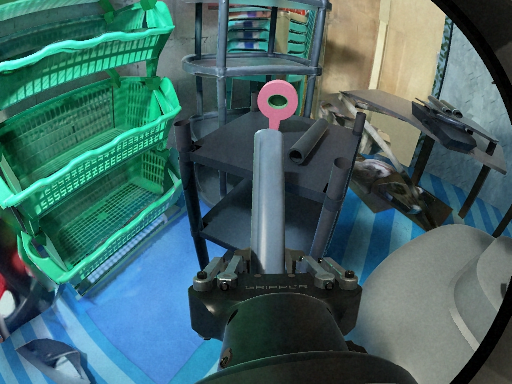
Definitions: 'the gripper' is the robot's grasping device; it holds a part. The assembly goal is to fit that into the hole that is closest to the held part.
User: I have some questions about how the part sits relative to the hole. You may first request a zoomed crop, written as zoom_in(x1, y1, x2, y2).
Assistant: zoom_in(190, 80, 370, 260)
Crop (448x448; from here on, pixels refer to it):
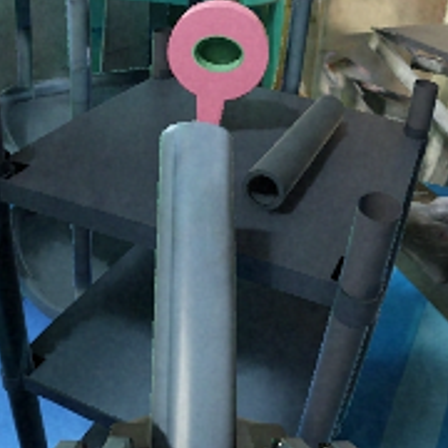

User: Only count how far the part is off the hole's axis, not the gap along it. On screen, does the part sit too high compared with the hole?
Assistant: Yes

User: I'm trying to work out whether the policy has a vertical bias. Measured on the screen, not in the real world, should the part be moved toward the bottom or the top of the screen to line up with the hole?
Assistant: Bottom

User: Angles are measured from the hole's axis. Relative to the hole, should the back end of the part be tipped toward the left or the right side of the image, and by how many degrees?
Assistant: Toward the left side, 5 degrees

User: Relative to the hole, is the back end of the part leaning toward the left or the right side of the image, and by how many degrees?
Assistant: Toward the right side, 5 degrees

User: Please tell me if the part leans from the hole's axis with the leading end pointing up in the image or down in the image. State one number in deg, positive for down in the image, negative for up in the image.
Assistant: -29

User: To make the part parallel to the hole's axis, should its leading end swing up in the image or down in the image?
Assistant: down

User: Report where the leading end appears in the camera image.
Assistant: (196, 137)

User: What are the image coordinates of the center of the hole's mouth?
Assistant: (218, 54)

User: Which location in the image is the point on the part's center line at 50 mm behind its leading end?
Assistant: (195, 230)

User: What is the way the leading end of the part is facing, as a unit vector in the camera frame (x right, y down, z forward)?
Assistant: [0.03, -0.91, 0.41]

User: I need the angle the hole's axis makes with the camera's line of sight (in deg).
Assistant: 15 deg

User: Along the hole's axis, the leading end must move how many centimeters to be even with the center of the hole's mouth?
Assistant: Hard to tell from nearly end-on: probably 15.1 to 19.6 cm. A side view would settle it.

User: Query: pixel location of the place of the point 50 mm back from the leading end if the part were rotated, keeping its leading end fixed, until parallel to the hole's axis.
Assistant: (184, 185)

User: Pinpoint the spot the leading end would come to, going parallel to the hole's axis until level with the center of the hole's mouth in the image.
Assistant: (218, 50)

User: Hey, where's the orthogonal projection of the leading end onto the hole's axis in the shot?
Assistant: (195, 143)
